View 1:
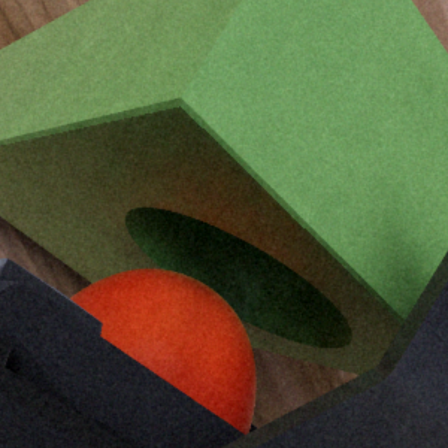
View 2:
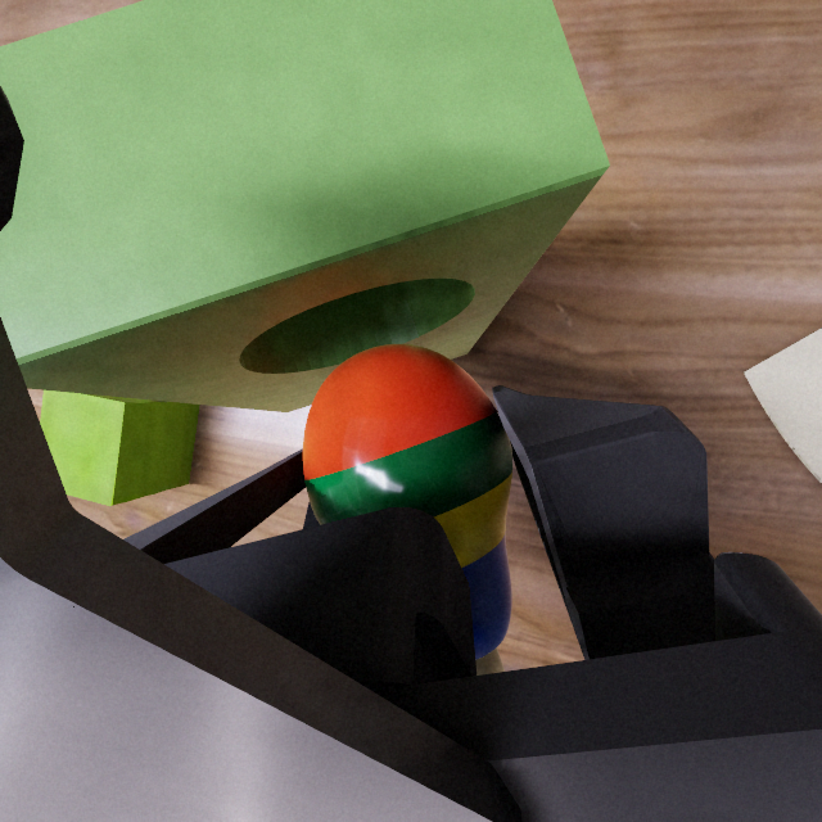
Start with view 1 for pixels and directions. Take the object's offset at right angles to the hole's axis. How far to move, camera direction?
10.9 mm toward the camera.

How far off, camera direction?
10.9 mm too far from the camera.

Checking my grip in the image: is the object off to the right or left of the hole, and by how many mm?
Left, 7.1 mm
